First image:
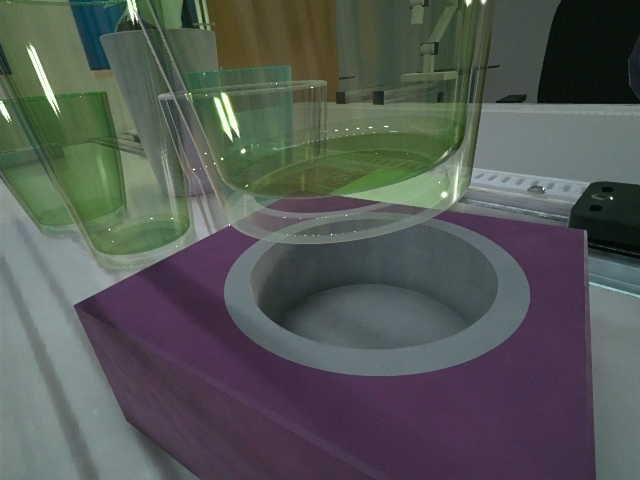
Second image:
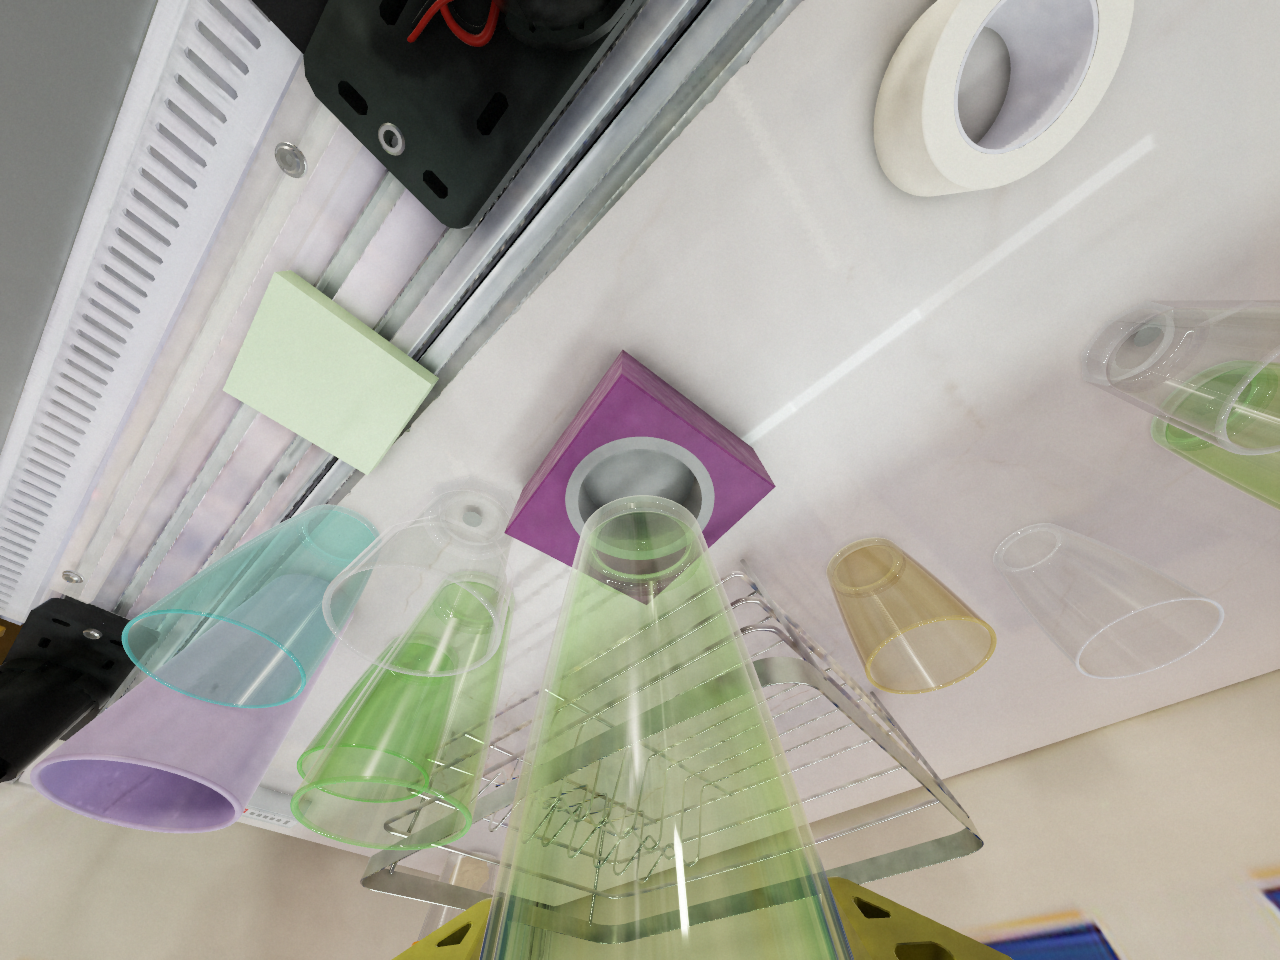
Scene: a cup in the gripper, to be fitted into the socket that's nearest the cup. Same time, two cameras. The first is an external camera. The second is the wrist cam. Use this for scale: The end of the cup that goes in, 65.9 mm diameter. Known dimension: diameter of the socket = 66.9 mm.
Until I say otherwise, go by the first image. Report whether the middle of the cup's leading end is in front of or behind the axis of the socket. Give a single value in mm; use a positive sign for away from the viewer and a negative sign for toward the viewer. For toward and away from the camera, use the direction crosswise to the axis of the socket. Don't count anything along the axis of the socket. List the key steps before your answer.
The first image: leading end at [343, 189], socket at [368, 265]
The second image: leading end at [641, 540], socket at [640, 504]
Let g be the gap along the axis, d the offset away from the first image's camera, and s the offset to the right in the first image
s ≈ -6.0 mm
In the first image it looks 19.4 mm out along the axis: 0.86 g + 0.5 d + 0.02 s = 19.4
In the second image it looks -0.4 mm across the axis (right is positive): -0.98 d + 0.19 s = -0.4
Solving: g = 23.1 mm, d = -0.8 mm
Answer: -0.8

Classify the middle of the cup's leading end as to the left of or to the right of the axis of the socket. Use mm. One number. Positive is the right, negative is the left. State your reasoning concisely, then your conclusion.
Leading end at [343, 189], socket at [368, 265]
Gap along the axis ≈ 23.1 mm
Pushed straight in, it lands at [346, 267]
Its miss has a component of 21.3 px to the left
Scale that way ≈ 3.53 px/mm
Offset = 21.3 / 3.53 = 6.0 mm
Answer: -6.0

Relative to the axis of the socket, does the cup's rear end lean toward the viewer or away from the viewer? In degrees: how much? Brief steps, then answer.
If it were straight, the cup would be seen about 72° from end-on
It's seen about 71° from end-on
Its rear end leans 72 - 71 = 1° toward the viewer, so its leading end points away from the viewer
Answer: Toward, 1°

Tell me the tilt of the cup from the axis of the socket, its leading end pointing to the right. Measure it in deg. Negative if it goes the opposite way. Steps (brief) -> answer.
Leading end at [343, 189]
30 mm back along its center line: [325, 59]
If it were straight, that would be at [337, 57]
The difference has a component of 12.2 px to the left
At about 4.58 px/mm, that's 12.2 / 4.58 = 2.7 mm
Its rear end leans asin(2.7 / 30) = 5° that way, so its leading end points to the right
Answer: 5
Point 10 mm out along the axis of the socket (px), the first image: [367, 233]
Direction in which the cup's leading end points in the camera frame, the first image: [0.16, 0.88, 0.45]
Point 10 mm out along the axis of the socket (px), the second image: [640, 515]
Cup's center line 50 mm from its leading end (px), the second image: [646, 630]
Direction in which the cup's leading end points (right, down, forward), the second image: [-0.04, -0.60, 0.80]
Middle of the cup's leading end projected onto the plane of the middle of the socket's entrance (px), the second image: [639, 513]
